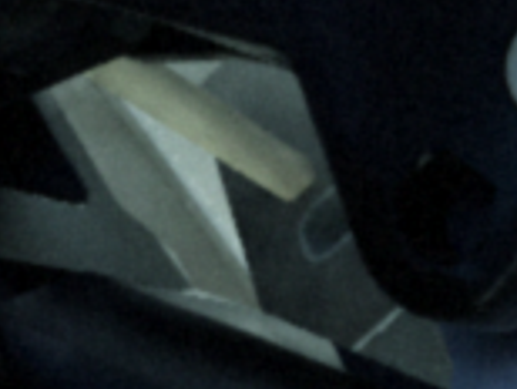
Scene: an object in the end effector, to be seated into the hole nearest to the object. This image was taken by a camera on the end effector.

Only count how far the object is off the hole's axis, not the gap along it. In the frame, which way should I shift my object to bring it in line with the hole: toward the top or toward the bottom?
bottom

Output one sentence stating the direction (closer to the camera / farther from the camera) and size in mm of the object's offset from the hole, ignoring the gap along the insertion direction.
The object is 4.9 mm farther from the camera.

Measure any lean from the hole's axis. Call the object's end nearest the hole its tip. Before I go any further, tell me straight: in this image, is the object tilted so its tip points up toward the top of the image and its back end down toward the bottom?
No

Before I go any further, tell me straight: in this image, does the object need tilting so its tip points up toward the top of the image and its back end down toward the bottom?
Yes

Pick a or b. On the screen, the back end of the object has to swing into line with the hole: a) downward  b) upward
a
